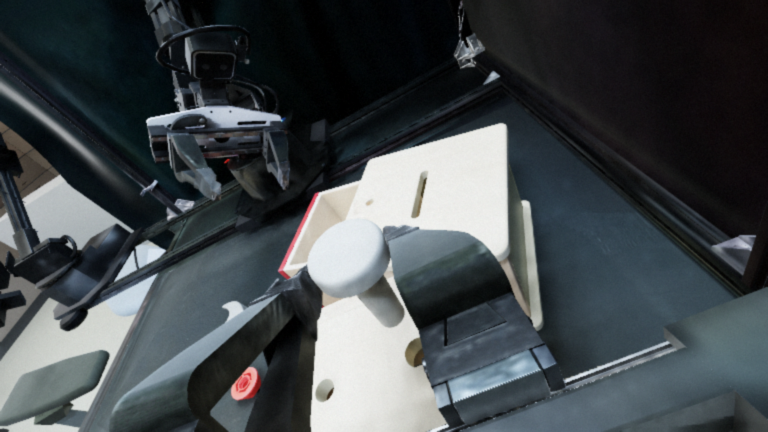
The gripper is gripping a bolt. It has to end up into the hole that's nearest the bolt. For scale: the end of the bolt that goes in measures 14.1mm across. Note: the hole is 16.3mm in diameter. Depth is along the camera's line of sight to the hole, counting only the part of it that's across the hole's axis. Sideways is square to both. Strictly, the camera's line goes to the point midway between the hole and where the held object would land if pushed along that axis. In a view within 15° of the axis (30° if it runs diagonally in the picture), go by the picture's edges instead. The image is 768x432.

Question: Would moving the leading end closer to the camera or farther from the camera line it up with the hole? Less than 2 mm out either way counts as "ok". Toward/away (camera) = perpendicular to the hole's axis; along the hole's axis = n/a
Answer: closer
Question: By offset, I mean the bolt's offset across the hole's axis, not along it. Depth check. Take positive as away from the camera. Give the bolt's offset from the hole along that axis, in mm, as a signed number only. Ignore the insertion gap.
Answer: +8.2
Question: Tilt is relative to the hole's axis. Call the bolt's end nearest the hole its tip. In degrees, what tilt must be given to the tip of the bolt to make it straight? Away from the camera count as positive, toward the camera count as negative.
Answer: -4°
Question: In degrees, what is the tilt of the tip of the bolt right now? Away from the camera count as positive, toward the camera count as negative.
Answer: +4°
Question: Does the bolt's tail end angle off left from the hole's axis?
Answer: no
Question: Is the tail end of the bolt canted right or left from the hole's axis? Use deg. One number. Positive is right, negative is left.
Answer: 3
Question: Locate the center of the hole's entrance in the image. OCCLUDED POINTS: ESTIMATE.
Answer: (419, 352)
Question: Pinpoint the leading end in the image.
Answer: (392, 315)
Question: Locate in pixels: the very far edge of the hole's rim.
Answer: (410, 342)
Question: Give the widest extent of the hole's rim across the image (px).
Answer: 32 px
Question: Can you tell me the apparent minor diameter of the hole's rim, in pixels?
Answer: 27 px
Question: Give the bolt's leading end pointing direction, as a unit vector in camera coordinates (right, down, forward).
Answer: [0.37, 0.67, 0.65]
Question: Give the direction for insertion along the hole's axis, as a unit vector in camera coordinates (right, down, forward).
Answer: [0.45, 0.66, 0.60]
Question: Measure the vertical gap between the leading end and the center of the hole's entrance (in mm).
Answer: 26.9 mm
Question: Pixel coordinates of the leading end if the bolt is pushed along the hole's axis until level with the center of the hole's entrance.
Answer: (413, 338)
